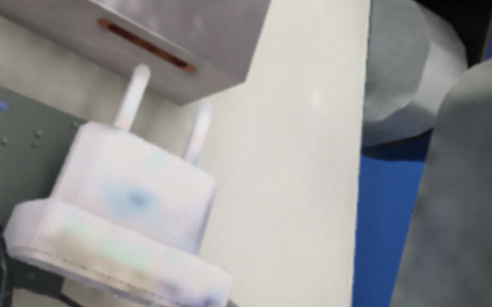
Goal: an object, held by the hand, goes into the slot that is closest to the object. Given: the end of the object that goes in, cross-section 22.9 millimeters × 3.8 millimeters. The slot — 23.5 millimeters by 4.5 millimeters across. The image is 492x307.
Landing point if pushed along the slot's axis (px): (189, 51)
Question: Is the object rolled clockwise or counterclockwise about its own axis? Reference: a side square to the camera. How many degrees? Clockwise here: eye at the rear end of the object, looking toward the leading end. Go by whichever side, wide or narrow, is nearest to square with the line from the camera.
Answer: Clockwise, 24°
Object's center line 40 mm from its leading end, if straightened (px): (116, 247)
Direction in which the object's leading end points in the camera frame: [0.30, -0.86, 0.41]
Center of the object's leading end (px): (177, 84)
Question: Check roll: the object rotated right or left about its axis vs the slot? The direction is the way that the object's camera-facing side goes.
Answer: Right
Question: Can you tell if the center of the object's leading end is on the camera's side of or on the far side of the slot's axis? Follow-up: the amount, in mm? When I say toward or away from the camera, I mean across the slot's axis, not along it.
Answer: Camera's side, 6 mm
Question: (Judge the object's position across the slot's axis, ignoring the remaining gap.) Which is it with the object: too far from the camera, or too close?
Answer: Too close to the camera, 6 mm.
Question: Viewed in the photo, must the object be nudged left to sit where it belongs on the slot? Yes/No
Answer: Yes
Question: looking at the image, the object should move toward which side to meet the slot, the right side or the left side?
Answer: the left side
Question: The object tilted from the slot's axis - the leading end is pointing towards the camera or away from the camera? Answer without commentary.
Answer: Away
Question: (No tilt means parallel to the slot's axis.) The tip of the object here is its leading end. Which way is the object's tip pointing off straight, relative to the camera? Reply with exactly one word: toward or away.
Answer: away
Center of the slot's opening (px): (148, 46)
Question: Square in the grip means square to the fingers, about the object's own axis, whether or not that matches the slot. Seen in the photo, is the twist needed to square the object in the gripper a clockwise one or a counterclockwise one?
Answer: It's a counterclockwise twist.
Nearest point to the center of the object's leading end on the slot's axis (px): (135, 78)
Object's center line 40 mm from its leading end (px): (120, 247)
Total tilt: 4°
